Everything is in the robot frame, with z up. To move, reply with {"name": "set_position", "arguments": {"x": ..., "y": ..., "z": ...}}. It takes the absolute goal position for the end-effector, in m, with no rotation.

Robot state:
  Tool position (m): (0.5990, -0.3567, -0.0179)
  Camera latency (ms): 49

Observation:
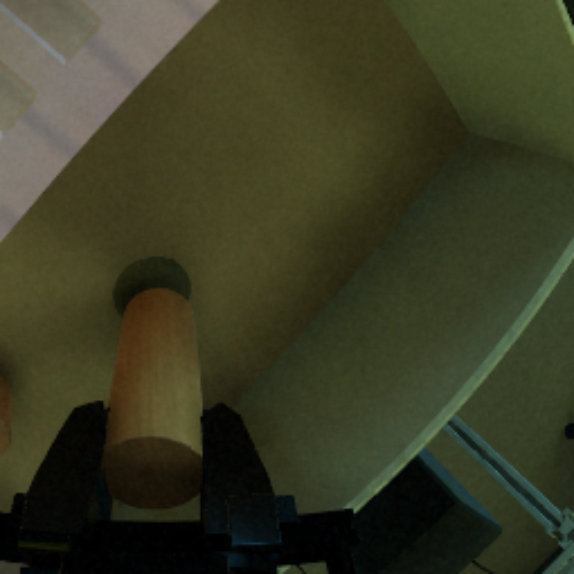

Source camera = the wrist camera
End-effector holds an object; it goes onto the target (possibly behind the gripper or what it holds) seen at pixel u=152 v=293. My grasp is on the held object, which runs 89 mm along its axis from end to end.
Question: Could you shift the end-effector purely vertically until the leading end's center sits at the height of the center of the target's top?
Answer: {"name": "set_position", "arguments": {"x": 0.5990, "y": -0.3567, "z": -0.0287}}
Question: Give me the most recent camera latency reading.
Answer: 49 ms
